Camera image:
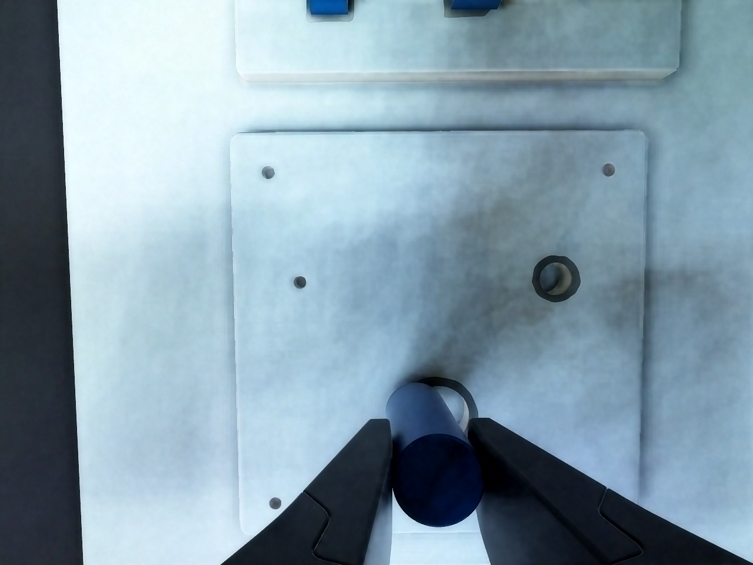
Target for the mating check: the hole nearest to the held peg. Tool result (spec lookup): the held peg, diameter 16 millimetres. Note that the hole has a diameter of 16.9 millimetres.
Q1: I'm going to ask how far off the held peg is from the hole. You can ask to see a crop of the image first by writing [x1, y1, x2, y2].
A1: [280, 270, 550, 540]
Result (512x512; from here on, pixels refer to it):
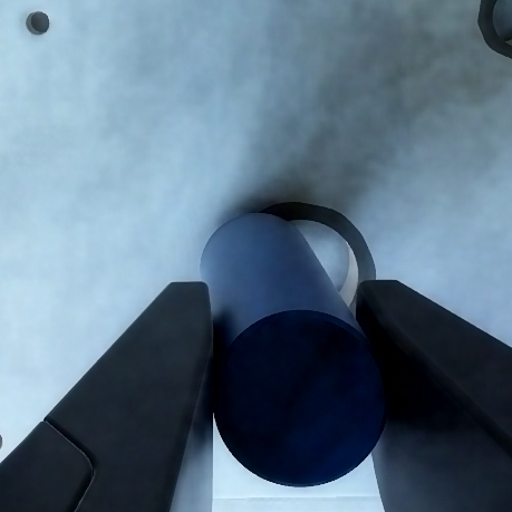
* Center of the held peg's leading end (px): [257, 269]
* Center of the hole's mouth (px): [299, 278]
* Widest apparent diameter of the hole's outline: 120 px
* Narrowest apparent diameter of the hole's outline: 115 px
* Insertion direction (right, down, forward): [-0.01, -0.06, 1.00]
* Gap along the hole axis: 4.0 mm
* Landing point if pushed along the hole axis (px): [254, 260]
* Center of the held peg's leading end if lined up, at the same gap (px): [303, 287]
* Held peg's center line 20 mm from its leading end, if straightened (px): [270, 322]
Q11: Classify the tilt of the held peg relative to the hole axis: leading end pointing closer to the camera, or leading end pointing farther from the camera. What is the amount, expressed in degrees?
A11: 4° farther
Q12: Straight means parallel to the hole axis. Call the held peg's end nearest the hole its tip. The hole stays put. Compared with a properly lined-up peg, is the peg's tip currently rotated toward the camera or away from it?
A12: The tip is rotated 4° away from the camera.
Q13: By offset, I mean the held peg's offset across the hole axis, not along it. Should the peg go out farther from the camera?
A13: Yes
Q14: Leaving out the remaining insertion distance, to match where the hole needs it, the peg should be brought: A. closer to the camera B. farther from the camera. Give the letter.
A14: B
